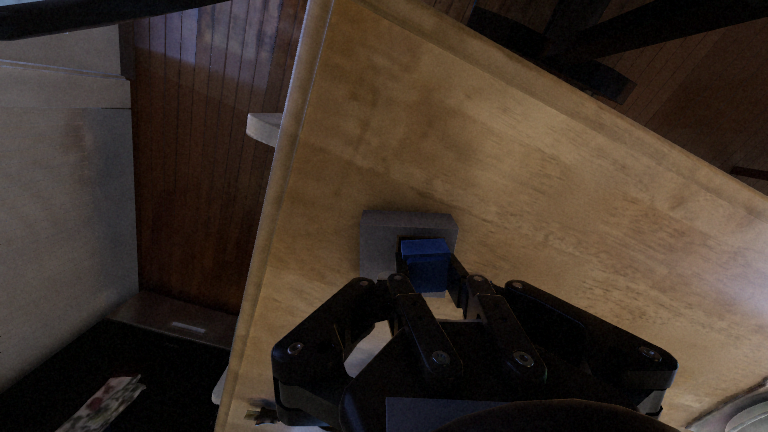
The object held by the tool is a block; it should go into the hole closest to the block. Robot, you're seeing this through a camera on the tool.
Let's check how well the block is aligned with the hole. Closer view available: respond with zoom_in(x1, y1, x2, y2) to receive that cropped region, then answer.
zoom_in(370, 200, 470, 300)
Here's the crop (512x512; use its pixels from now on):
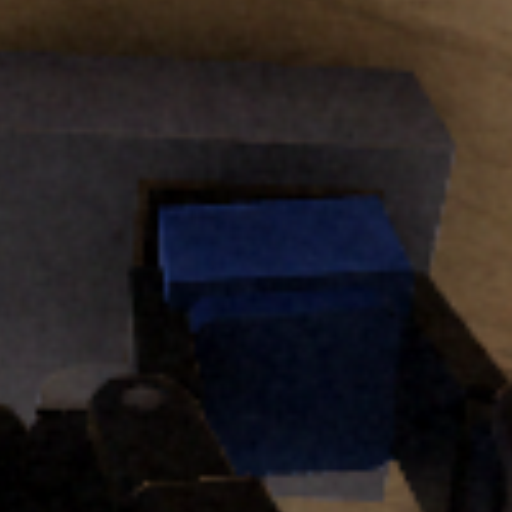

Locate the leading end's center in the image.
(268, 293)

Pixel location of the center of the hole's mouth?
(248, 285)

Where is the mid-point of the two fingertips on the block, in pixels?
(271, 330)

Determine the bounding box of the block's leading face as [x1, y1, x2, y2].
[157, 194, 379, 384]

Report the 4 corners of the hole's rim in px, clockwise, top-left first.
(148, 187), (372, 197), (340, 376), (133, 366)

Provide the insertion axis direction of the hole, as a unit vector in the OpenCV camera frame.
[0.02, -0.43, 0.90]

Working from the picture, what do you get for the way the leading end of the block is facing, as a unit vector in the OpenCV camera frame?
[0.01, -0.41, 0.91]

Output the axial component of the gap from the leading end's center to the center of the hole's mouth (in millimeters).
5.9 mm

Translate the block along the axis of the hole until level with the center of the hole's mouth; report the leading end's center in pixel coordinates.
(263, 270)

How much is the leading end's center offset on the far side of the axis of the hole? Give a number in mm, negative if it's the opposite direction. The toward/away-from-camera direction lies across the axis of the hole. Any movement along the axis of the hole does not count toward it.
-2.2

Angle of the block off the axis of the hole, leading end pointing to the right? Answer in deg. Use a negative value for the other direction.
-0.9

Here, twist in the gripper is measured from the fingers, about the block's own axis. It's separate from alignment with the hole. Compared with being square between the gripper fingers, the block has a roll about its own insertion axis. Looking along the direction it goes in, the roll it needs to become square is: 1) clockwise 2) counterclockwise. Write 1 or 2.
1

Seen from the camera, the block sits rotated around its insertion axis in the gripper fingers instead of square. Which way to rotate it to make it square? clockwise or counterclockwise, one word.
clockwise

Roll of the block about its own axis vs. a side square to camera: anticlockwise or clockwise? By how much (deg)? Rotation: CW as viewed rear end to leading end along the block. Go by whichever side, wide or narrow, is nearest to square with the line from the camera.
Clockwise, 12.0°

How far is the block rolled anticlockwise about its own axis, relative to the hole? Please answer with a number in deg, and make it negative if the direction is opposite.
+6.4
